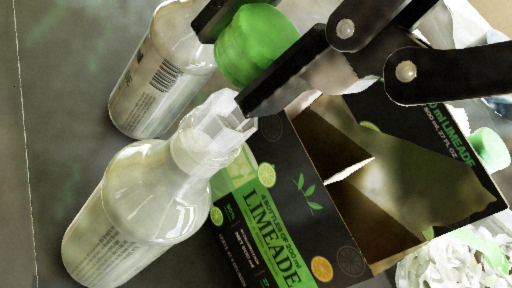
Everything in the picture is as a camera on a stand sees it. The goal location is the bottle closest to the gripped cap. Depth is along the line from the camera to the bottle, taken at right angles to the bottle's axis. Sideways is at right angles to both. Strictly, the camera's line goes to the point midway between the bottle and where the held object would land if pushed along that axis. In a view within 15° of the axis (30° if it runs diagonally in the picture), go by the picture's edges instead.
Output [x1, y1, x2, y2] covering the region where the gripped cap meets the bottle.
[140, 10, 300, 170]
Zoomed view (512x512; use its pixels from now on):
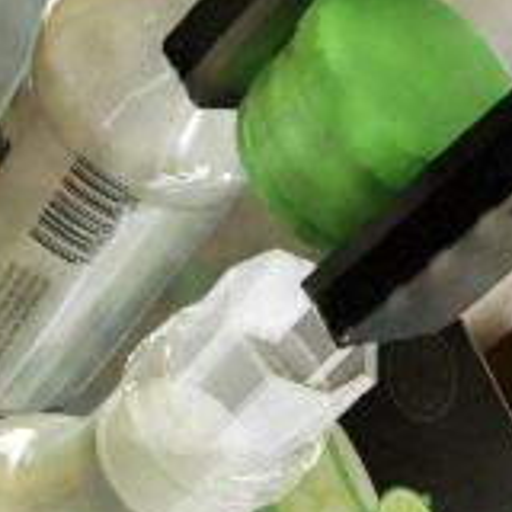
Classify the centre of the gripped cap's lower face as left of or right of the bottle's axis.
left
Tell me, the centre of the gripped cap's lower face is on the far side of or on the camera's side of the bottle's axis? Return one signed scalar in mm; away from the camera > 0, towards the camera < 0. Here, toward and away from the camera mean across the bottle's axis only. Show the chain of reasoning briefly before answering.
Lower end at (336, 172), bottle at (303, 325)
Gap along the axis ≈ 12.7 mm
Pushed straight on, it lands at (278, 240)
Its miss has a component of 46.2 px away from the camera
Scale that way ≈ 6.04 px/mm
Offset = 46.2 / 6.04 = 7.6 mm
Answer: 7.6
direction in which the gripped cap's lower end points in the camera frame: [-0.53, 0.48, 0.70]
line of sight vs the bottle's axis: 47°
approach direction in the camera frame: [-0.54, 0.48, 0.70]
